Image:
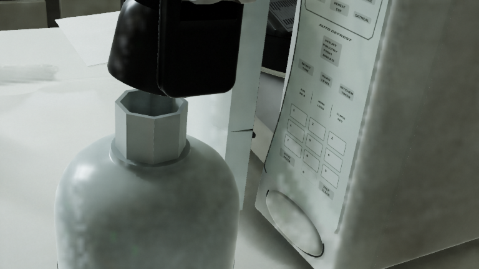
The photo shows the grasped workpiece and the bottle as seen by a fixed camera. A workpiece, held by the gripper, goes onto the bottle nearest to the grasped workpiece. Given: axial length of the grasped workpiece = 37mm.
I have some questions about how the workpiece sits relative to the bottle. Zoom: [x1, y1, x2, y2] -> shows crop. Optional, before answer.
[70, 10, 240, 180]
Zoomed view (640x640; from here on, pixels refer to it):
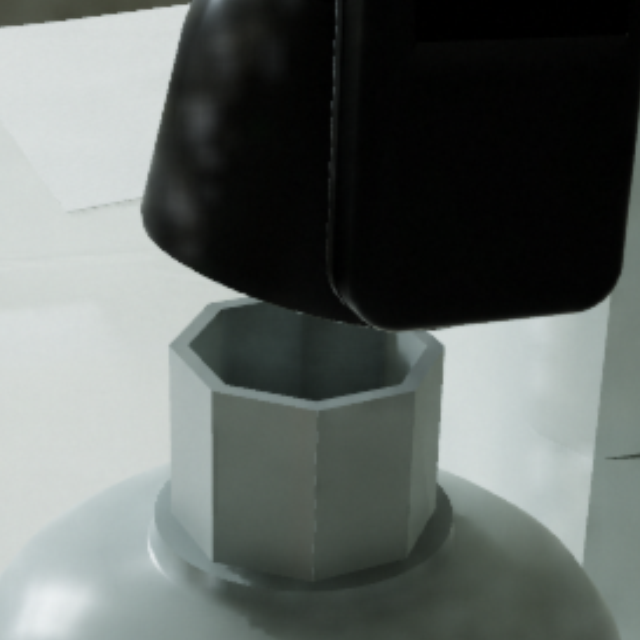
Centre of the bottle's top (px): (309, 345)
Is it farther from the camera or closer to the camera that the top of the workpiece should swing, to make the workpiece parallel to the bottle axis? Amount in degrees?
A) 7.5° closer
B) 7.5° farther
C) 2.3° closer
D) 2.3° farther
A
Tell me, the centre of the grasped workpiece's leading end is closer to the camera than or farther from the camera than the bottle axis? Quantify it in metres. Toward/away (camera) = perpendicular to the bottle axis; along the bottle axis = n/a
Closer, 0.0034 m
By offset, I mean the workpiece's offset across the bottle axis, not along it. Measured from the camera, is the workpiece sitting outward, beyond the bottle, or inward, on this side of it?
Inward
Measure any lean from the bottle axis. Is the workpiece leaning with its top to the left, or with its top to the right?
Top to the right
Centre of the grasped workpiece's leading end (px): (310, 267)
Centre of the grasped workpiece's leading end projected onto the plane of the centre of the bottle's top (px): (308, 364)
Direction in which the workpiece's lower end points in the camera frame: [-0.31, 0.89, 0.33]
